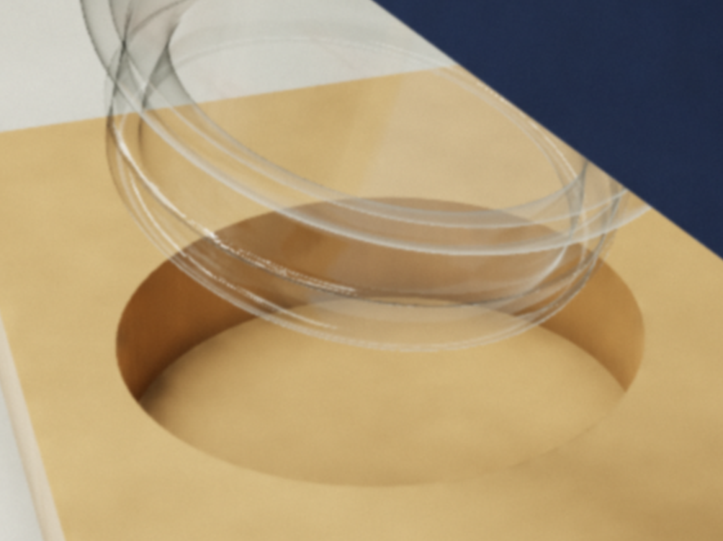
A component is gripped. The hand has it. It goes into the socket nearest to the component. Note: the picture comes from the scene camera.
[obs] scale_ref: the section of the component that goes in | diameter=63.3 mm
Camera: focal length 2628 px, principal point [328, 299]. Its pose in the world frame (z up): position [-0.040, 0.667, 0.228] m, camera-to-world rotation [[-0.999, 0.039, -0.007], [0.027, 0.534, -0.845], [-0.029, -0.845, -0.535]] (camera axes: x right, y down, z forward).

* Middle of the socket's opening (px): [379, 329]
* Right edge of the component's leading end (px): [595, 227]
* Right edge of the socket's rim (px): [643, 322]
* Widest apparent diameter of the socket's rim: 528 px
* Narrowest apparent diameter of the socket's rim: 289 px
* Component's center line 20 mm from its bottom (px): [393, 51]
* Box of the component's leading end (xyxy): [104, 32, 595, 357]
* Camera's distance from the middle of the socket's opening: 32.6 cm
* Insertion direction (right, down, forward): [0.03, 0.84, 0.53]
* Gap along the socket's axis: 20.3 mm
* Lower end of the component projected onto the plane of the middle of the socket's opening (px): [357, 325]

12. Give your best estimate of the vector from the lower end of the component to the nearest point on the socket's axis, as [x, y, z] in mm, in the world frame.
[-2.7, 1.2, 0.0]

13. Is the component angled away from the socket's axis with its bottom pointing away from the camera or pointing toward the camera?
Away

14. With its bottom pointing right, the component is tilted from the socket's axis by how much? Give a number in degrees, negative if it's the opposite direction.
-15

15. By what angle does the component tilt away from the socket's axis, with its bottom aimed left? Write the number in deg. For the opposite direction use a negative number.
15

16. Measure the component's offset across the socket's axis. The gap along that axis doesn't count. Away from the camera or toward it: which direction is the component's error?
Away from the camera.

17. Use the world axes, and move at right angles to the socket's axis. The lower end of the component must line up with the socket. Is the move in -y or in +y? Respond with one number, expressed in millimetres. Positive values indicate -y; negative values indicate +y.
-1.2

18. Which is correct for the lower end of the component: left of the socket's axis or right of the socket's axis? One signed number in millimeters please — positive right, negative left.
-2.7

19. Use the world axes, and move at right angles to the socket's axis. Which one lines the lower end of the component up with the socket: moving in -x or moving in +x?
-x

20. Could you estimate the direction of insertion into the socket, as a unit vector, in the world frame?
[0.00, 0.00, -1.00]
